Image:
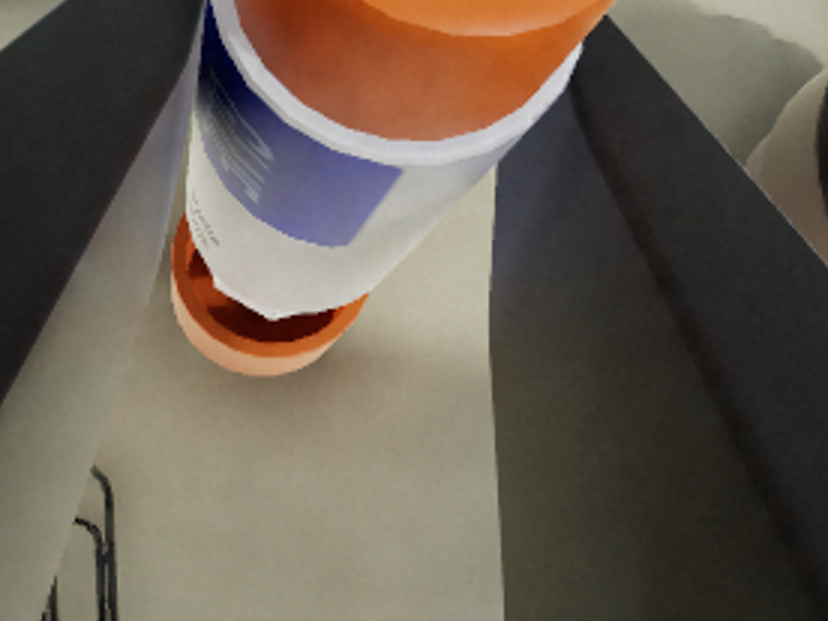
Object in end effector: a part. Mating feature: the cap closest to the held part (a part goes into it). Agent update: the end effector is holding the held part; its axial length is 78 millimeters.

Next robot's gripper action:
Shift the part 1.5 mm down in the image. Then push it straight in.
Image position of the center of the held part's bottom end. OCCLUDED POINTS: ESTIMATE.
(281, 240)
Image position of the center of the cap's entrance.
(273, 259)
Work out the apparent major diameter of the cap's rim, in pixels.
175 px
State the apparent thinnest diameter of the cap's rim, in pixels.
165 px
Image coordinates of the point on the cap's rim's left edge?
(185, 254)
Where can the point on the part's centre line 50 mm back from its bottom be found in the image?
(359, 74)
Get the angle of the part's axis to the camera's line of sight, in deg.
13.5°
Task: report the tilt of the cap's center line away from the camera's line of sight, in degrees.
12.7°
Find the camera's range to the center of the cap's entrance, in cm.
12.4 cm
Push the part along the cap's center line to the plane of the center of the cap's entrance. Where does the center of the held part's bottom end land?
(279, 246)
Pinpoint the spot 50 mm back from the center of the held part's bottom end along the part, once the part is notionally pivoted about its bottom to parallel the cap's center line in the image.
(350, 68)
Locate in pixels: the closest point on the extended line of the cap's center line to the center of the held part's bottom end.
(275, 254)
